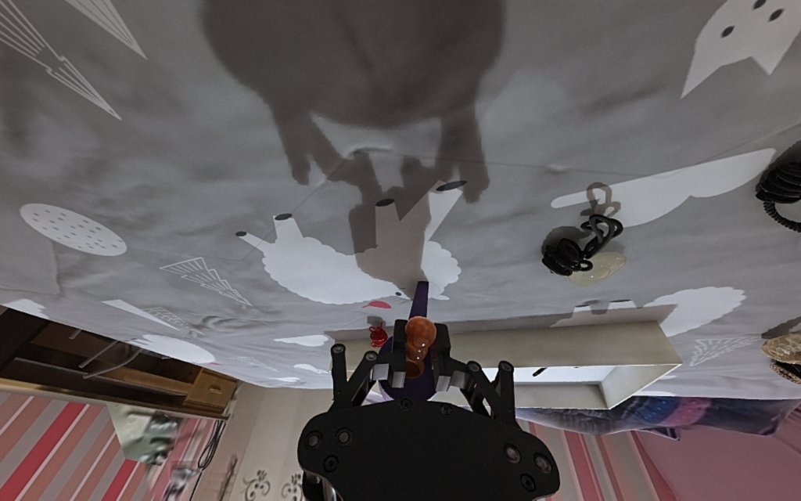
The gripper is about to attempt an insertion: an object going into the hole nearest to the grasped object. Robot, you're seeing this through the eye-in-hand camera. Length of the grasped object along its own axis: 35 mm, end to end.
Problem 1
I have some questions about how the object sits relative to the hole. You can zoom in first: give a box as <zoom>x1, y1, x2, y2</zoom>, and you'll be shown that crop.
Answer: <zoom>370, 300, 470, 400</zoom>
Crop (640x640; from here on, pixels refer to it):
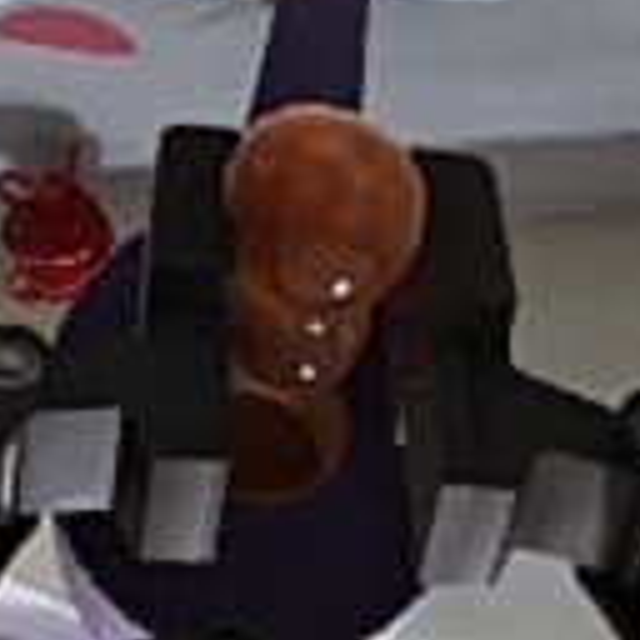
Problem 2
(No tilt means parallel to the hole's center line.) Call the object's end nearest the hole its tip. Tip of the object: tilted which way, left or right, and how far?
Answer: 2° to the left
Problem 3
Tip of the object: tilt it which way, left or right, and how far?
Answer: 2° to the right
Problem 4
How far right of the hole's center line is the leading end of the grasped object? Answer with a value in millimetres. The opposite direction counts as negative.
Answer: 0
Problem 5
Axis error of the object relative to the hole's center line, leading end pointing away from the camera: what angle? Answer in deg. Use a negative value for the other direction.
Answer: -18
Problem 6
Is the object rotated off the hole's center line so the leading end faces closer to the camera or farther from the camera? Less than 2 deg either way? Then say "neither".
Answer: Closer
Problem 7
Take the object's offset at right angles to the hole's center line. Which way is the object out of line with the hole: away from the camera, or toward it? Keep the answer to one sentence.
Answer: It is out of line away from the camera.
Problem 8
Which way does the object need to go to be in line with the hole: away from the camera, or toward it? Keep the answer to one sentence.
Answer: It needs to go toward the camera.
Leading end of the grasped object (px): (269, 382)
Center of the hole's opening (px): (258, 412)
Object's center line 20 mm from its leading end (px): (306, 255)
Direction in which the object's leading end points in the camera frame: [-0.14, 0.82, 0.55]
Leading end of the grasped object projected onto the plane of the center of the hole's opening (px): (268, 387)
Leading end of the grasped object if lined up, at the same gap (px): (259, 407)
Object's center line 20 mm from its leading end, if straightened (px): (284, 316)
